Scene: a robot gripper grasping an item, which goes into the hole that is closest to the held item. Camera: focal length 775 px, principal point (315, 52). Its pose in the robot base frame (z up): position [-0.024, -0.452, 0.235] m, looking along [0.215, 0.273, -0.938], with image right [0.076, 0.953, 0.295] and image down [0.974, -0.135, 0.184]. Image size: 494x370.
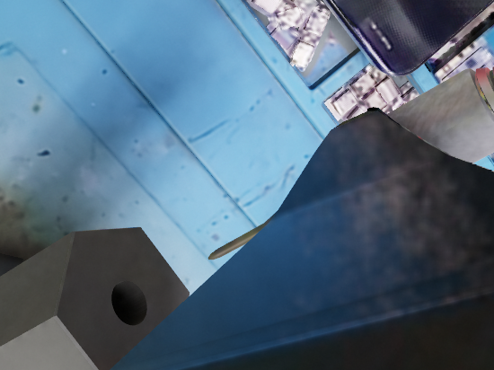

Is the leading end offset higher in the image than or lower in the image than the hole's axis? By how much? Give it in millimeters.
Higher, 0.3 mm
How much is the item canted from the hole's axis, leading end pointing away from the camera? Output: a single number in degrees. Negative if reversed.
-5
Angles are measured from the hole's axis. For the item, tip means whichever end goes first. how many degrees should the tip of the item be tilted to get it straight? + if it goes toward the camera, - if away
-5°
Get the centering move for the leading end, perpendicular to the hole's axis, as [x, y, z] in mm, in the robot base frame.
[-0.6, -3.2, 3.6]
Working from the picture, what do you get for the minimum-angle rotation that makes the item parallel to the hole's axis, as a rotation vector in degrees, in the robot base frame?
[4, 1, 2]
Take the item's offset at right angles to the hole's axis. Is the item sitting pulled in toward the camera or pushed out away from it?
Pushed out away from the camera, 4.8 mm.
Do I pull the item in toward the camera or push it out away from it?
Pull it in toward the camera, 4.8 mm.
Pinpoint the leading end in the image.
(208, 258)
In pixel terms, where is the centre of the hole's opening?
(129, 302)
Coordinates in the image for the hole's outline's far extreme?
(144, 294)
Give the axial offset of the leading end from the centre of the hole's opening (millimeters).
21.4 mm
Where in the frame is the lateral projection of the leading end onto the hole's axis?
(196, 266)
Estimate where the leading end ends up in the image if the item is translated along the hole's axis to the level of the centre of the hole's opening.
(142, 294)
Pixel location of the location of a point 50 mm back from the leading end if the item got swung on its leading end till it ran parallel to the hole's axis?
(393, 158)
